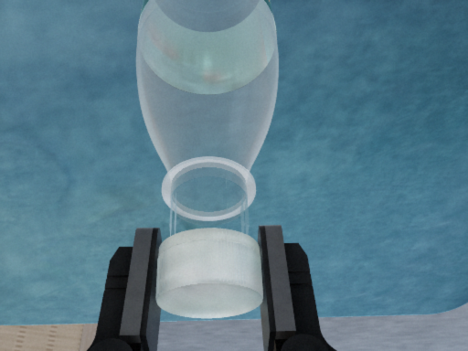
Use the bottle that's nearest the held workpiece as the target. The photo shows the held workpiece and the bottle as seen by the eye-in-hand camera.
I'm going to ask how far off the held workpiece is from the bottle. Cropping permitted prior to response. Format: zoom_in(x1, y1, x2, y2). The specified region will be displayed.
zoom_in(140, 170, 320, 350)
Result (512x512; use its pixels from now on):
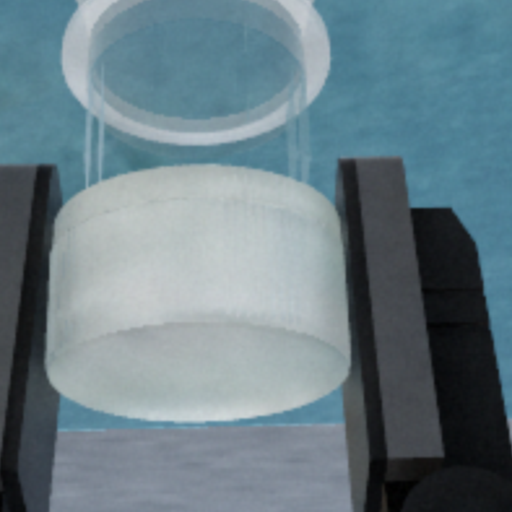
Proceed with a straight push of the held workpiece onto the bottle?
No. Tilt the held workpiece's tail end 10.2 degrees nearer to the camera, pivoting on its leading end. Move the held workpiece 1.8 mm nearer to the camera. Then guide it straight on.
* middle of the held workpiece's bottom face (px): (197, 227)
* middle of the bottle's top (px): (197, 183)
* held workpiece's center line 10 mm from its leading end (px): (198, 316)
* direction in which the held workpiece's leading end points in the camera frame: [-0.03, -0.84, 0.53]
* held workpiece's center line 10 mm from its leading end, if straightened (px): (197, 308)
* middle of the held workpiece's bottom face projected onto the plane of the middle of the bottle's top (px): (197, 193)
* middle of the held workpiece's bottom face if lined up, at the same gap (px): (197, 217)
